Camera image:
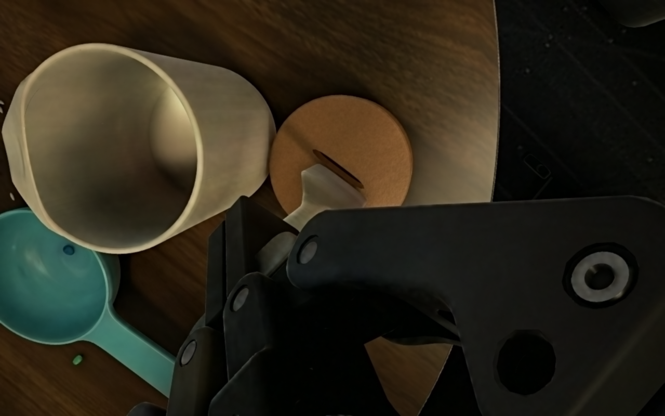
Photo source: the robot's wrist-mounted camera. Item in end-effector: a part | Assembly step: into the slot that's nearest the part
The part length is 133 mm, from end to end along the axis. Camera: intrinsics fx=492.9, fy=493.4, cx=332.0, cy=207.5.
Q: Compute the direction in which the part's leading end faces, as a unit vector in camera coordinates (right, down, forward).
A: [0.19, -0.21, 0.96]

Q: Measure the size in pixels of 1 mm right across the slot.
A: 2.0

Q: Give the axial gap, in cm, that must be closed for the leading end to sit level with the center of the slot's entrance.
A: Hard to tell from nearly end-on: about 0.00 to 0.60 cm. A look from the side would settle it.

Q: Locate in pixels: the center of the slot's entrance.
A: (338, 169)

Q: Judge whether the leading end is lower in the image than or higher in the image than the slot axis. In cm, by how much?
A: lower, 0.65 cm

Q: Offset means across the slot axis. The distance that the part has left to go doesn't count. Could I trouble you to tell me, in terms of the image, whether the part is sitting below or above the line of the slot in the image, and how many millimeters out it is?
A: Below, 6.5 mm

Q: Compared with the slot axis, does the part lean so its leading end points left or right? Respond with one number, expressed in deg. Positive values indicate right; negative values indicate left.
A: 1

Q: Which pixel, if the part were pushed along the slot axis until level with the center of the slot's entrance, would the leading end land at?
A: (342, 182)

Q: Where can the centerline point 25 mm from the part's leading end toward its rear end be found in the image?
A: (332, 191)

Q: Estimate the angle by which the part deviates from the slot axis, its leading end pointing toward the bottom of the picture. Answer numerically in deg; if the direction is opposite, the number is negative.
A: -1

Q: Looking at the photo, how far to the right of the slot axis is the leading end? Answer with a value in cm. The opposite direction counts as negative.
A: 0.23

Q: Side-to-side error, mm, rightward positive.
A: 2.3 mm
